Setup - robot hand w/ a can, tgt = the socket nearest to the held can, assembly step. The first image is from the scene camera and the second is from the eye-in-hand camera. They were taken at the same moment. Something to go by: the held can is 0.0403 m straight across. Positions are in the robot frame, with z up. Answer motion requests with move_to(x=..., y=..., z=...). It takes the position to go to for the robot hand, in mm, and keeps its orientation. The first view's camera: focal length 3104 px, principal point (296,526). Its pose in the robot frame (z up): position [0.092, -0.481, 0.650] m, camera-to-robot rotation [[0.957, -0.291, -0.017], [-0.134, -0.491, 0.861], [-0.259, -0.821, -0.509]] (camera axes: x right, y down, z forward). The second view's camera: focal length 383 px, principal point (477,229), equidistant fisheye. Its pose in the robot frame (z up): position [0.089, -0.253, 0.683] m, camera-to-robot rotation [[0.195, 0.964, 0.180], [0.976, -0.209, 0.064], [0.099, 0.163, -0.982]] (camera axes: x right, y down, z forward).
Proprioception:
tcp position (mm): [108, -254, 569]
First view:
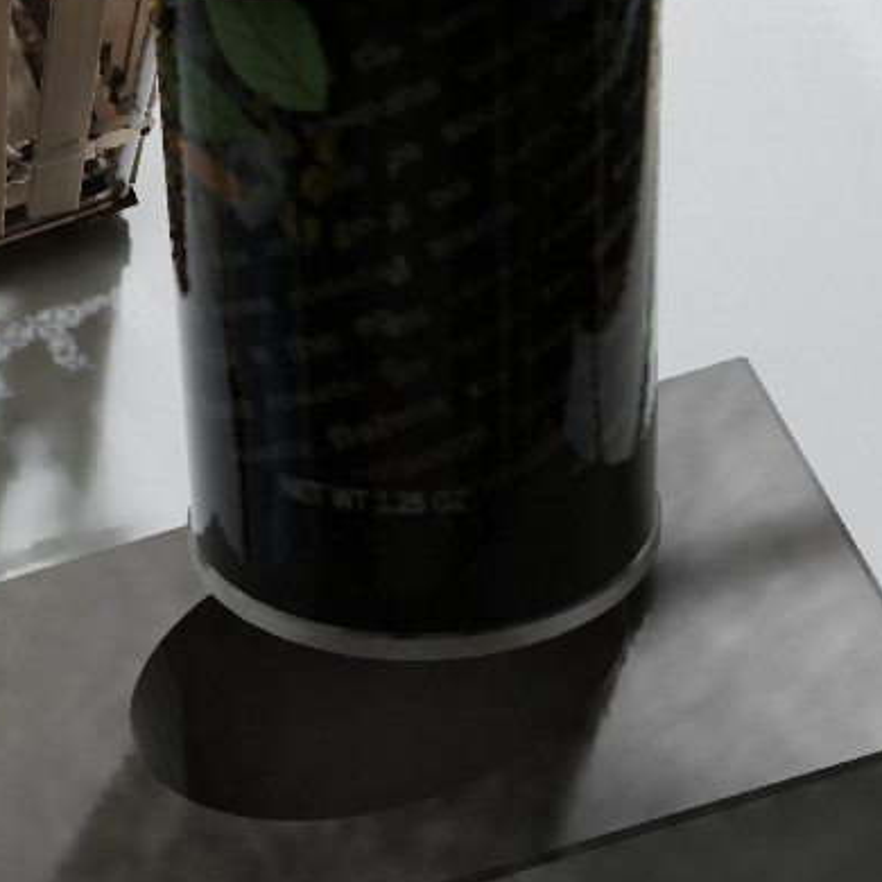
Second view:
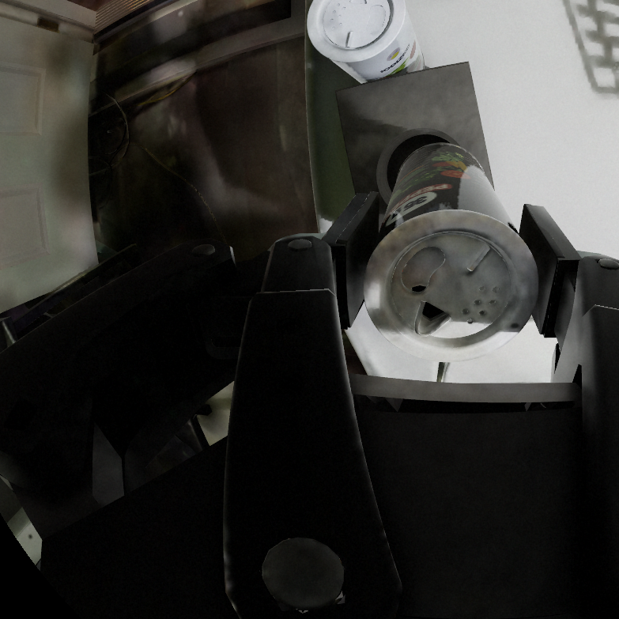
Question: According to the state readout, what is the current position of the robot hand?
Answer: [108, -254, 569]
